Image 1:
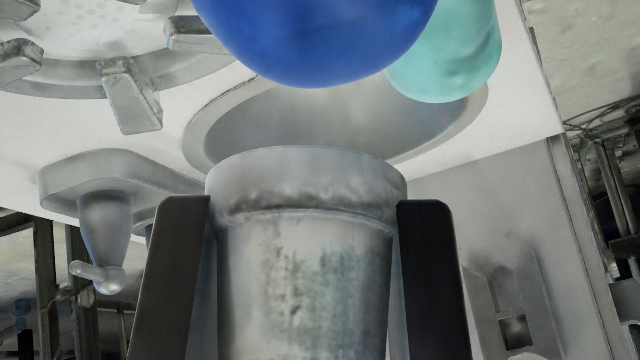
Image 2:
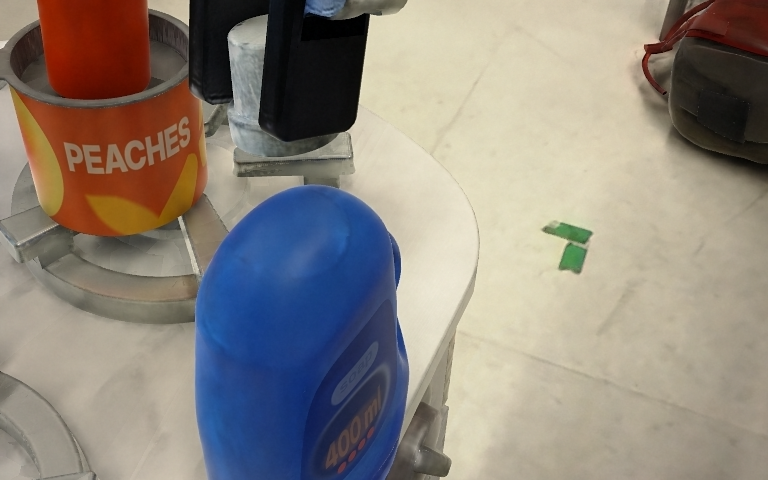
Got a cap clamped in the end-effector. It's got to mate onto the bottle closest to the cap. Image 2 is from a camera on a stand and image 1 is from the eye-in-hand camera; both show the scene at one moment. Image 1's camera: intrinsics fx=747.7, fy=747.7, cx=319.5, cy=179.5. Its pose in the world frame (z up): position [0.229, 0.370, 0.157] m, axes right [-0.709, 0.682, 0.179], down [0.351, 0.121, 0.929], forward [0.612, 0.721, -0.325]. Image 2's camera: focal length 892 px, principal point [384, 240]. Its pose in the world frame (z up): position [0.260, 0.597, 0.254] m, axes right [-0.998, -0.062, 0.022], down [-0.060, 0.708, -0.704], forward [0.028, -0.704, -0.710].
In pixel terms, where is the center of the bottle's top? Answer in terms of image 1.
[335, 60]
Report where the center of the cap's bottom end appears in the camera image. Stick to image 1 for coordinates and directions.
[306, 185]
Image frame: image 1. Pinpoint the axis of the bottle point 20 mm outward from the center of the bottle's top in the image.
[363, 194]
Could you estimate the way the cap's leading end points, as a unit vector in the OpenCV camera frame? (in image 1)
[0.02, -0.93, 0.38]
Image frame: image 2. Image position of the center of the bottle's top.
[302, 209]
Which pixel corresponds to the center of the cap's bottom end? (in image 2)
[287, 130]
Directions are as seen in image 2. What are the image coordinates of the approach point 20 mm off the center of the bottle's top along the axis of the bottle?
[298, 144]
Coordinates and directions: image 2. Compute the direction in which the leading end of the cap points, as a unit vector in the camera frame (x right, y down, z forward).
[0.08, 0.82, 0.57]
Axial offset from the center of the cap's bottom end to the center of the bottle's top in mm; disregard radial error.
18 mm
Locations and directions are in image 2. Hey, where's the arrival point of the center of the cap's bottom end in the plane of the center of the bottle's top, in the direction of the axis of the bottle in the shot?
[291, 189]
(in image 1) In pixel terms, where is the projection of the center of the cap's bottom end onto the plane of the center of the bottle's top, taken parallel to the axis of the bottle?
[283, 59]
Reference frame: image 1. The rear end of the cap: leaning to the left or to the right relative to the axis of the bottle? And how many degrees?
Left, 11°
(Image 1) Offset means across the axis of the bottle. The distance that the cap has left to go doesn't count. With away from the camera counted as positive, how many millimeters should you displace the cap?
3 mm
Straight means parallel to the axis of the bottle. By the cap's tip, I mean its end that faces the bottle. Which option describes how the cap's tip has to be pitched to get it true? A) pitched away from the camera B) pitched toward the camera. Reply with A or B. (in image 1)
B
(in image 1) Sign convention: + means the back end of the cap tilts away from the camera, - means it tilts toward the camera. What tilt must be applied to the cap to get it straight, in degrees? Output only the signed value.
+4
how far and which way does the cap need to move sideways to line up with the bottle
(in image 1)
7 mm right
